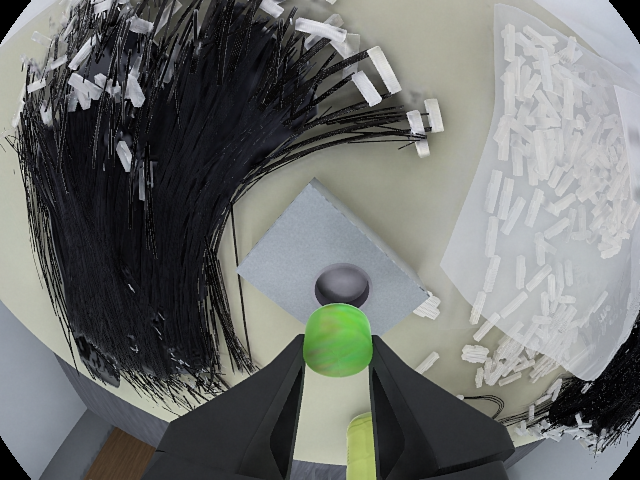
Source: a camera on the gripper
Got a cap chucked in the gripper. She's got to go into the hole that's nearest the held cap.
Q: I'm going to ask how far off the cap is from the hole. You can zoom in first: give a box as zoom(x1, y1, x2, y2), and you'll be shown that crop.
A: zoom(290, 240, 440, 390)
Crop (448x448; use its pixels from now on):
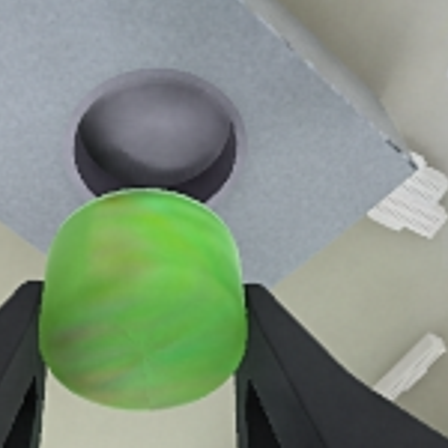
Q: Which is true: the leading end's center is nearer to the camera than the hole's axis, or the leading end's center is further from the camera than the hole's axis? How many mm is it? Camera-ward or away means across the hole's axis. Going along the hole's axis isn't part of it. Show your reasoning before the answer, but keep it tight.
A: Leading end at [143, 263], hole at [155, 151]
Gap along the axis ≈ 31.5 mm
Pushed straight in, it lands at [143, 160]
Its miss has a component of 8.6 px further from the camera
Scale that way ≈ 4.43 px/mm
Offset = 8.6 / 4.43 = 1.9 mm
Answer: Further, 1.9 mm
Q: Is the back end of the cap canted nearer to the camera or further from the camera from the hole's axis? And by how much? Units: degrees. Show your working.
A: Leading end at [143, 263]
10 mm back along its center line: [142, 307]
If it were straight, that would be at [142, 305]
The difference has a component of 1.2 px further from the camera
At about 4.9 px/mm, that's 1.2 / 4.9 = 0.2 mm
Its back end leans asin(0.2 / 10) = 1° that way, so its leading end points nearer to the camera
Answer: Further, 1 degree
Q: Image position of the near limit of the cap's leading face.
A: [142, 186]
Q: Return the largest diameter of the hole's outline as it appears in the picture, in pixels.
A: 164 px
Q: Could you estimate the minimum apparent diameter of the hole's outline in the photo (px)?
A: 140 px
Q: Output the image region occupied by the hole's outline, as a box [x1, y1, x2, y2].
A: [73, 77, 237, 218]
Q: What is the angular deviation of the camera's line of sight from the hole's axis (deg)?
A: 31 degrees
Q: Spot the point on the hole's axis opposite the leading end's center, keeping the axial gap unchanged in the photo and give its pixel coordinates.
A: [157, 254]
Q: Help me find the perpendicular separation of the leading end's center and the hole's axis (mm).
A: 3.0 mm
